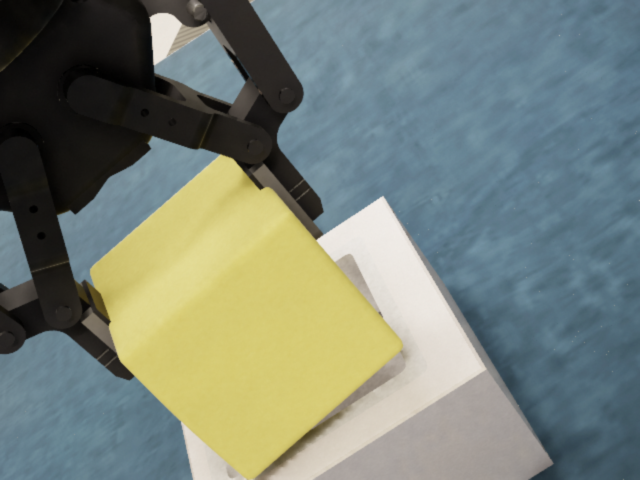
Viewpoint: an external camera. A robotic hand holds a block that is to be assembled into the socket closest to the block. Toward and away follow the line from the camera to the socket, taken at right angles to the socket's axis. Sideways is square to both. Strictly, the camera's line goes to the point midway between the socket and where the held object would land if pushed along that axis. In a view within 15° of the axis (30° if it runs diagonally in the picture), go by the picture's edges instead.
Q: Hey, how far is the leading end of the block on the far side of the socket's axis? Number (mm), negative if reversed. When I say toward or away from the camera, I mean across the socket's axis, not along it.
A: -11.4
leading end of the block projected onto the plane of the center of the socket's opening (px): (303, 376)
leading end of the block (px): (297, 368)

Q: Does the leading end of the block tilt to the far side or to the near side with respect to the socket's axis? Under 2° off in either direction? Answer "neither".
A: near side

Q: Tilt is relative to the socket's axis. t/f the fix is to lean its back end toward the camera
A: true
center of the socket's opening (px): (293, 359)
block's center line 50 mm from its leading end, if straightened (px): (221, 283)

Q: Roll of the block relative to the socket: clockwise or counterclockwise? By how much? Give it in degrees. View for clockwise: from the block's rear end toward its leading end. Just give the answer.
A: counterclockwise, 10°

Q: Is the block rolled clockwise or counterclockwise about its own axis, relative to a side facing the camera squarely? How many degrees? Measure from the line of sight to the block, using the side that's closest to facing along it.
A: clockwise, 6°
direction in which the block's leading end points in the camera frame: [0.57, 0.65, 0.50]

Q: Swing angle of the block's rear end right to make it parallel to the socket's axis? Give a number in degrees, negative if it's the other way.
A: +2

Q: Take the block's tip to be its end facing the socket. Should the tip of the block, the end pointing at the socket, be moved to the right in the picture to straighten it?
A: No
